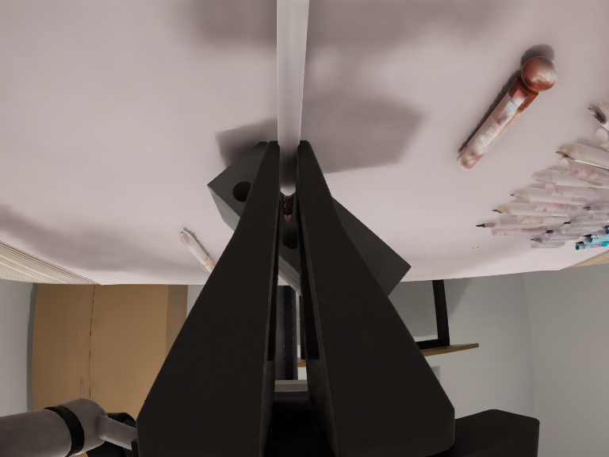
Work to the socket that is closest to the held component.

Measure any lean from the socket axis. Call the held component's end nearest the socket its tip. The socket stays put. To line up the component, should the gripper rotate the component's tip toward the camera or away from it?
Rotate the tip 7° away from the camera.
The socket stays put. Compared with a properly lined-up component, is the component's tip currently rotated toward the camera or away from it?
The tip is rotated 7° toward the camera.
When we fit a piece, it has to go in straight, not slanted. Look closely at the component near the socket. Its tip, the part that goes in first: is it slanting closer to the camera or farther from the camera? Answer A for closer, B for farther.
A
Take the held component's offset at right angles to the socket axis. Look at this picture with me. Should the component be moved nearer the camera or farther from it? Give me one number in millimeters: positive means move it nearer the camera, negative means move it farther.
+2 mm
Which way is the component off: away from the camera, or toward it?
away
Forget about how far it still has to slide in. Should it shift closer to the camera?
Yes
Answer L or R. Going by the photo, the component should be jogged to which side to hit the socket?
R
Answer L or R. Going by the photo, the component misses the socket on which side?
L
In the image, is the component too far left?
Yes
